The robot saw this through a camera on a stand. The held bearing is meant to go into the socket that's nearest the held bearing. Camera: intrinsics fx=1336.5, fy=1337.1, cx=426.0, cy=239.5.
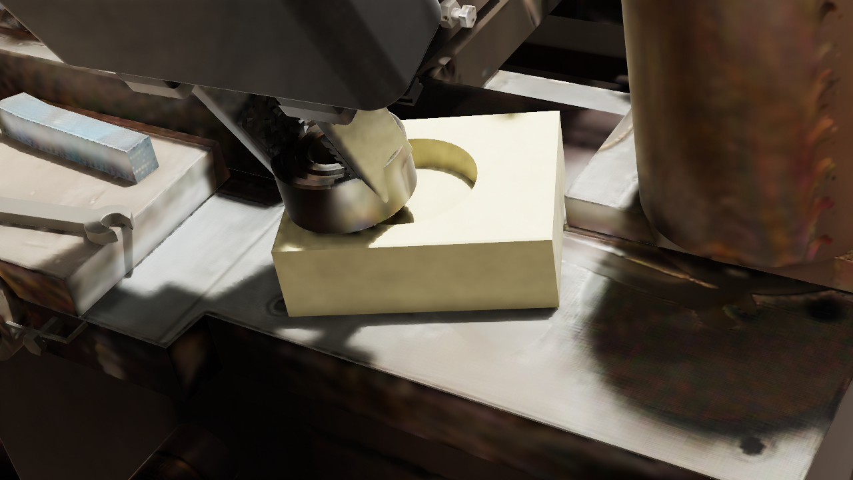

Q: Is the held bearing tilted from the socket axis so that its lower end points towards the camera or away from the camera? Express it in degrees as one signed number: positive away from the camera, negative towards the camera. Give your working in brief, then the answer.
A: Lower end at [351, 191]
10 mm back along its center line: [345, 170]
If it were straight, that would be at [346, 170]
The difference has a component of 0.1 px towards the camera
At about 1.55 px/mm, that's 0.1 / 1.55 = 0.1 mm
Its tail end leans asin(0.1 / 10) = 1° that way, so its lower end points away from the camera
So: 1
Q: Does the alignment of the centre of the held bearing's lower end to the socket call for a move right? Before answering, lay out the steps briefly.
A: Lower end at [351, 191], socket at [405, 179]
Gap along the axis ≈ 3.1 mm
Pushed straight in, it lands at [353, 198]
Its miss has a component of 55.3 px left
Scale that way ≈ 2.69 px/mm
Offset = 55.3 / 2.69 = 20.6 mm
So: yes
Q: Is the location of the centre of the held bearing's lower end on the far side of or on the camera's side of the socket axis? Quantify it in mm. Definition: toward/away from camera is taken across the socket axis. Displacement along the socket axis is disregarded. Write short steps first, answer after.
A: Lower end at [351, 191], socket at [405, 179]
Gap along the axis ≈ 3.1 mm
Pushed straight in, it lands at [353, 198]
Its miss has a component of 7.8 px towards the camera
Scale that way ≈ 1.55 px/mm
Offset = 7.8 / 1.55 = 5.0 mm
So: camera's side, 5.0 mm
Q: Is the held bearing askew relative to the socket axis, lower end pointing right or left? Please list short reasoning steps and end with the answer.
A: Lower end at [351, 191]
10 mm back along its center line: [345, 170]
If it were straight, that would be at [346, 170]
The difference has a component of 1.7 px left
At about 2.75 px/mm, that's 1.7 / 2.75 = 0.6 mm
Its tail end leans asin(0.6 / 10) = 3° that way, so its lower end points right
So: right
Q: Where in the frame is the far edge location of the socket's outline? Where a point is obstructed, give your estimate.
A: [396, 140]
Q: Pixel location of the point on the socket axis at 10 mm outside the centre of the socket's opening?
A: [401, 158]
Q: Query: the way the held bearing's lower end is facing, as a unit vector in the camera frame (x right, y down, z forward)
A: [0.20, 0.76, 0.62]
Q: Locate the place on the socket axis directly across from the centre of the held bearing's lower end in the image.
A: [404, 173]
